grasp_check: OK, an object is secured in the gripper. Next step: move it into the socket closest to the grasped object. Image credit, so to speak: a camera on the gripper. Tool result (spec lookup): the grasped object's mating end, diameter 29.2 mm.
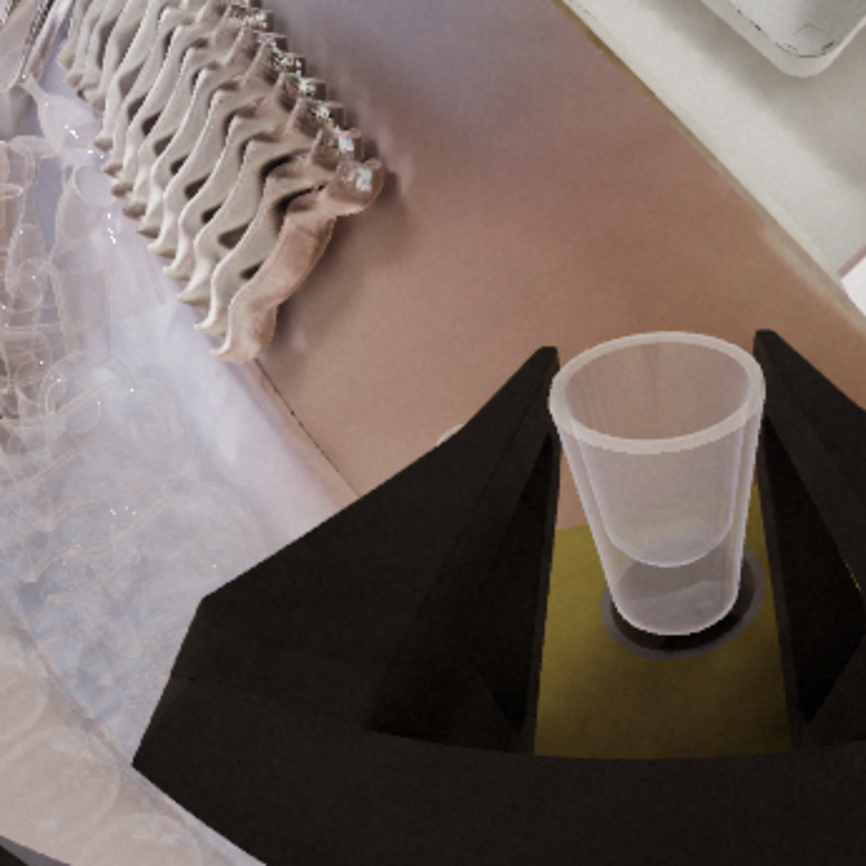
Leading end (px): (675, 590)
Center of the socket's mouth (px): (681, 592)
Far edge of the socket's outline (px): (661, 547)
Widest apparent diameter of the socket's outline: 148 px
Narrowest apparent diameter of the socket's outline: 106 px
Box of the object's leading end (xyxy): [612, 547, 738, 637]
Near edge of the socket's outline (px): (705, 644)
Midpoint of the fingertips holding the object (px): (655, 367)
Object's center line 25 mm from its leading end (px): (667, 501)
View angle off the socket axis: 40°
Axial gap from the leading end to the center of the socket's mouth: 6 mm
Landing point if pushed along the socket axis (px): (682, 606)

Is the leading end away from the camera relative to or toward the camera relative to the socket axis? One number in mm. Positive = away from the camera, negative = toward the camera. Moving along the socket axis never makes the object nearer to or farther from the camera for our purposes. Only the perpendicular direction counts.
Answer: -4

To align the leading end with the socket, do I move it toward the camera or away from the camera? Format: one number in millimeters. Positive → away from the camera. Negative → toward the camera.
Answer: +4

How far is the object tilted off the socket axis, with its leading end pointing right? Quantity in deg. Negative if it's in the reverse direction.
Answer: -11

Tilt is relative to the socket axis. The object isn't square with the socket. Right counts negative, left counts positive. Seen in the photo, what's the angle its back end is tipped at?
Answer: -11°
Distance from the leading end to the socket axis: 4 mm
